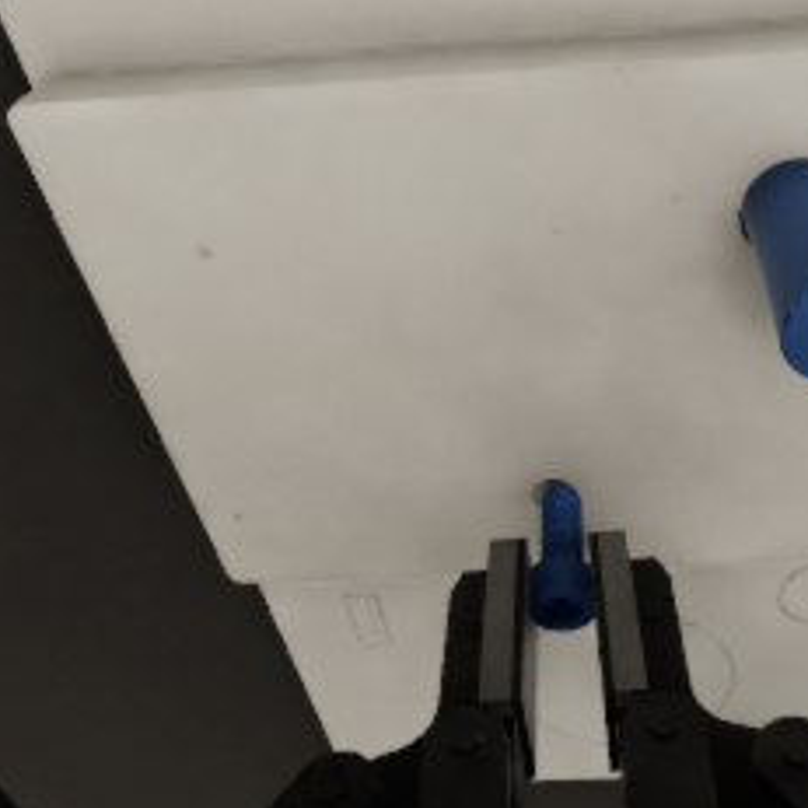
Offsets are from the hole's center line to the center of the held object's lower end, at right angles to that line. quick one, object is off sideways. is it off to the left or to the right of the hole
to the right
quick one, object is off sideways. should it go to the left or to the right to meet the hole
to the left
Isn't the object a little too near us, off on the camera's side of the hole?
Yes
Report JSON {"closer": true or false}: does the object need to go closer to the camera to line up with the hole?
{"closer": false}
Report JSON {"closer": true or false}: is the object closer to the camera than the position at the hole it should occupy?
{"closer": true}
